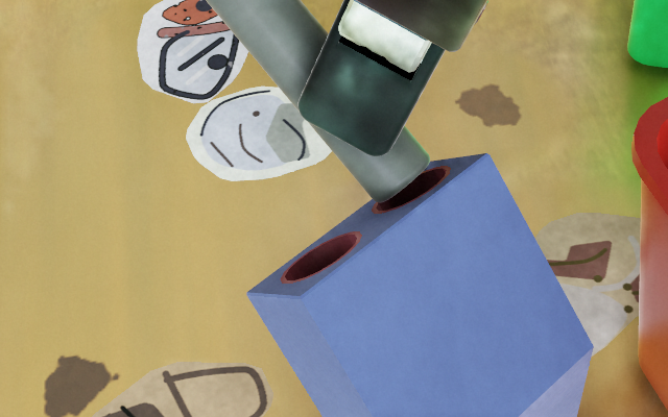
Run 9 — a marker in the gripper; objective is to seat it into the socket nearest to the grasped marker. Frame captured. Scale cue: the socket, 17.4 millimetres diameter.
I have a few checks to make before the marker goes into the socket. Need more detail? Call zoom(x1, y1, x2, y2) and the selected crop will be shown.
zoom(160, 0, 530, 370)
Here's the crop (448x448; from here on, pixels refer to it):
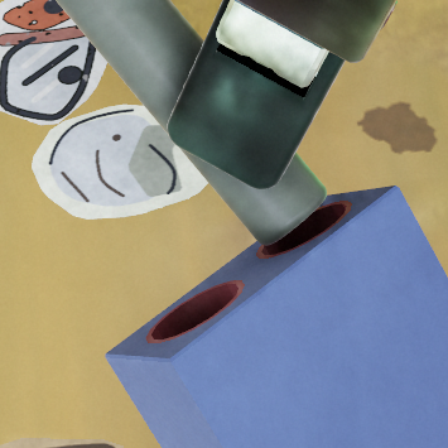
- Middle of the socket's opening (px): (303,229)
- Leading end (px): (297,221)
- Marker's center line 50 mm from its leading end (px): (120,9)
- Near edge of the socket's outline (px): (309,239)
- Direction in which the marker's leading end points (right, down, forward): [0.64, 0.76, 0.07]
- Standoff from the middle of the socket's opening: 0.0018 m
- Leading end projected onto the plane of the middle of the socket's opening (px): (302,230)
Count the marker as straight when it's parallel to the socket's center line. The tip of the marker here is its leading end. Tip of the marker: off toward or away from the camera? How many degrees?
Toward, 8°
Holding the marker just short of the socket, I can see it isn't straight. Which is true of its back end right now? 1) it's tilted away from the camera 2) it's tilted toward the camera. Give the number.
1
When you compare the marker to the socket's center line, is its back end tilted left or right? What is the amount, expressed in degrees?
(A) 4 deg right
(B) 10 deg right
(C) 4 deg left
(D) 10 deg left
D
